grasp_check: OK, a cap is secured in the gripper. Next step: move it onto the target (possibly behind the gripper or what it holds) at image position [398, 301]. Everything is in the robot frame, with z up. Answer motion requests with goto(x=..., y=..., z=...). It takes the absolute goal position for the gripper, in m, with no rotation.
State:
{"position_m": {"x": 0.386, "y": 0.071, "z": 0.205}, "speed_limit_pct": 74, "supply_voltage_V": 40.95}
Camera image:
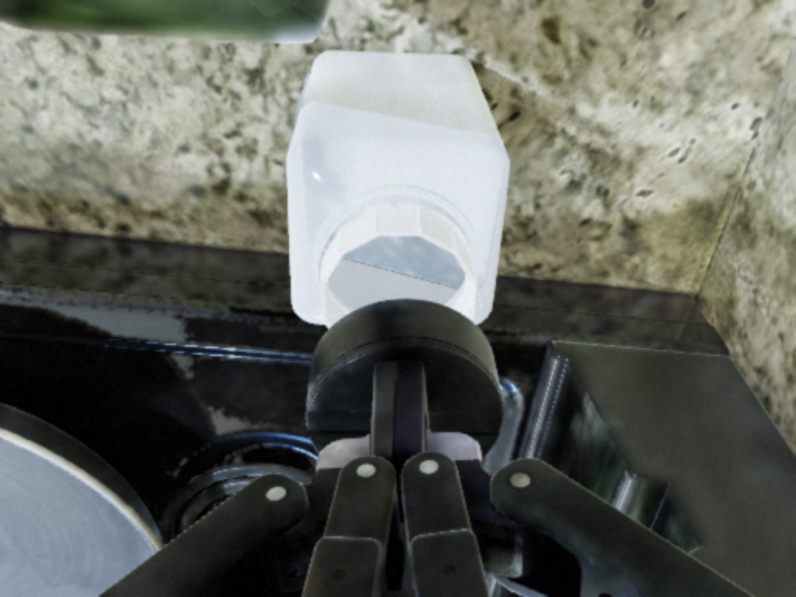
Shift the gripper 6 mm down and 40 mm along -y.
goto(x=0.386, y=0.031, z=0.199)
